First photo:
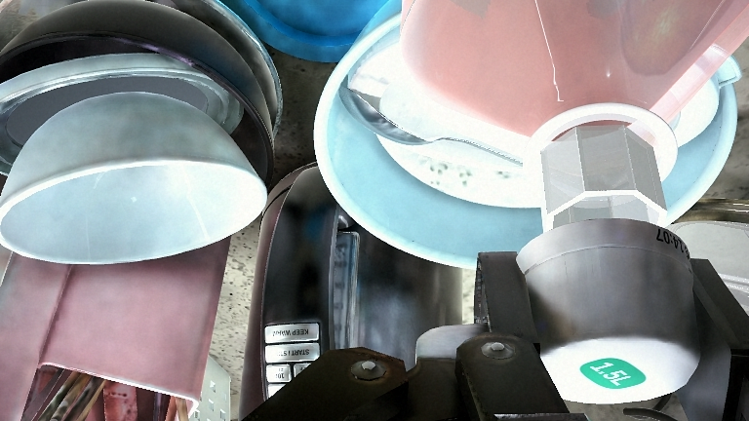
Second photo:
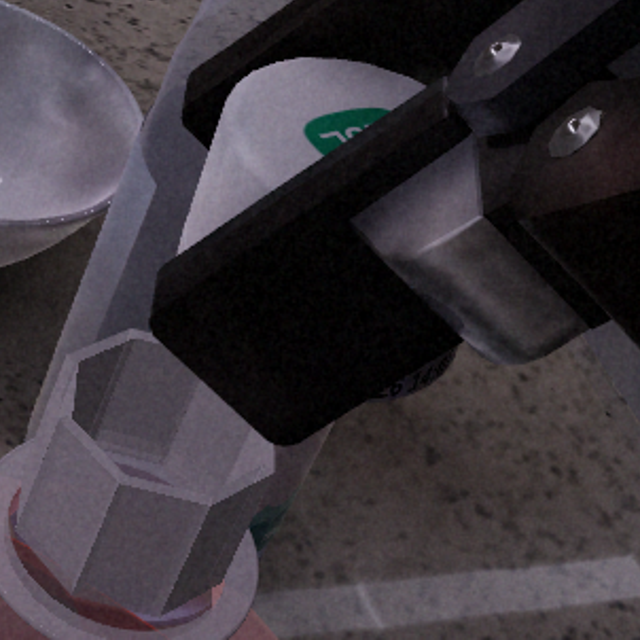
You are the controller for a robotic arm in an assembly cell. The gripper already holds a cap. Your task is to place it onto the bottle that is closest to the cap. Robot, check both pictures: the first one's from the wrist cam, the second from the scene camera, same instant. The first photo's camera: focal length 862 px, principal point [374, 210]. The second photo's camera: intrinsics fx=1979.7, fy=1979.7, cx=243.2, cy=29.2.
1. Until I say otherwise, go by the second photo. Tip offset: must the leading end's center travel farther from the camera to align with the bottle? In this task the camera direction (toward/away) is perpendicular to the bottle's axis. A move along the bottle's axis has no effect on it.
No

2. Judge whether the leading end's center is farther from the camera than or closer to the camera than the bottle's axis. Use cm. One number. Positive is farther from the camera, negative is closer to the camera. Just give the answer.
0.7

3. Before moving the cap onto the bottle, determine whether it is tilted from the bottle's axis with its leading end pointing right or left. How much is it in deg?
6° right

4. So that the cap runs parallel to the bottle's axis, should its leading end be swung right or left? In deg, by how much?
6° left
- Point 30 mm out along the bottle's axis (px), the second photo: [260, 203]
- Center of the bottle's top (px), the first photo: [604, 228]
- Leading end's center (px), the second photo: [316, 301]
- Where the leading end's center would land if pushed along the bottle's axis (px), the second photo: [264, 412]
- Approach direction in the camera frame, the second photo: [-0.32, 0.80, 0.51]
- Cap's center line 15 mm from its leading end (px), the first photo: [608, 336]
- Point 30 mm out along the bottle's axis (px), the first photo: [624, 355]
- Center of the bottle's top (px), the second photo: [168, 412]
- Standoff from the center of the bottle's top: 1.7 cm

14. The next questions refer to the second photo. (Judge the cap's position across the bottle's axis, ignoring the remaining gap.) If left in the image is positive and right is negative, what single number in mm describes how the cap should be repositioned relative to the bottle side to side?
+9 mm

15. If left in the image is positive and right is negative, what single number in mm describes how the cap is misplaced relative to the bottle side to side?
-9 mm
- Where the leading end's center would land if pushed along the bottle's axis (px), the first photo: [590, 194]
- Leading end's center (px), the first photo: [600, 263]
